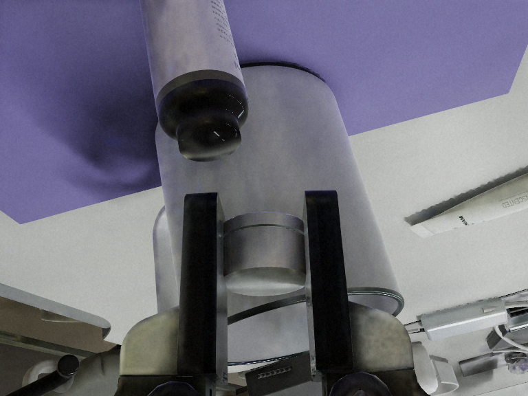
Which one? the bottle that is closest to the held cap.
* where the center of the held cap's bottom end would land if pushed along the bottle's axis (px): (244, 148)
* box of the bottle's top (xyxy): [178, 125, 241, 161]
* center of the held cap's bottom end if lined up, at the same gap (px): (227, 229)
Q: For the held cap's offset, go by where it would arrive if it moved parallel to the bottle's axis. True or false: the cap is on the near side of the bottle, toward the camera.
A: False
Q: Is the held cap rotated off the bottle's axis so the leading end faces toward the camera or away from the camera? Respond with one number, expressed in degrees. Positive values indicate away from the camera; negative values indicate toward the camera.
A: -0.1
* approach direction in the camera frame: [-0.21, -0.86, 0.46]
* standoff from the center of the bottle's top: 24.1 mm
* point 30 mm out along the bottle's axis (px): (232, 251)
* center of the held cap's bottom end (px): (263, 230)
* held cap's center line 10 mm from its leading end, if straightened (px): (272, 268)
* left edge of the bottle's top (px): (179, 151)
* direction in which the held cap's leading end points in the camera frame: [-0.03, -0.89, 0.46]
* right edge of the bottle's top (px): (241, 137)
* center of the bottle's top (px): (210, 144)
